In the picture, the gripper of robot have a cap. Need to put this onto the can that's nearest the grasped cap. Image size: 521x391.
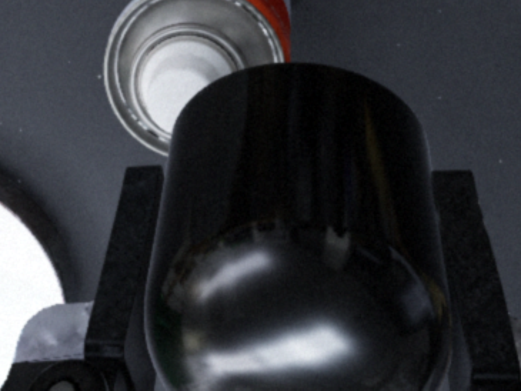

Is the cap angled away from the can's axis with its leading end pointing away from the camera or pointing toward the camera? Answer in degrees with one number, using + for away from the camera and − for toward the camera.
-26
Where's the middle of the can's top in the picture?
(181, 102)
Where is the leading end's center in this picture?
(297, 156)
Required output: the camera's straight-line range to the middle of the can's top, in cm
17.7 cm
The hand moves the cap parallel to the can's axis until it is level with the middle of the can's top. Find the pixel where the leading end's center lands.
(295, 118)
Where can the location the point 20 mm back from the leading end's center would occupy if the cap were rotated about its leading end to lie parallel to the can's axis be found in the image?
(298, 201)
